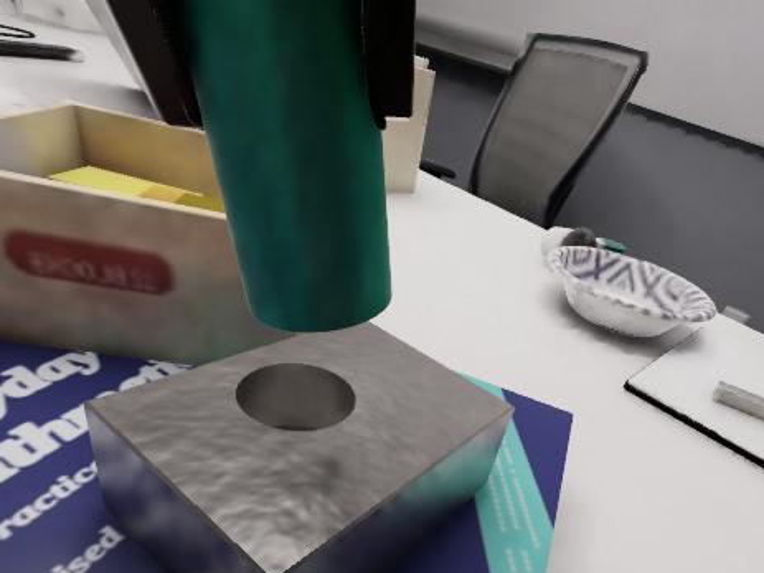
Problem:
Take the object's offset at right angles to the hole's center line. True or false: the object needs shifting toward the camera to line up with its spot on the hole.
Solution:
False

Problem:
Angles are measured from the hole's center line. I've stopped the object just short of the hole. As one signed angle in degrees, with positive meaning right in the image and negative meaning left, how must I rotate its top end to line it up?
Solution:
13.2°

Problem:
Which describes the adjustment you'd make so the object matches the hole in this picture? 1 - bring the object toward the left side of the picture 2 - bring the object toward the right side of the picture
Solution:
1

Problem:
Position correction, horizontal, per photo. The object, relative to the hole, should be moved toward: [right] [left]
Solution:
Left

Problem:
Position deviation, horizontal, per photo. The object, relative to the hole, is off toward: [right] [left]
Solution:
Right
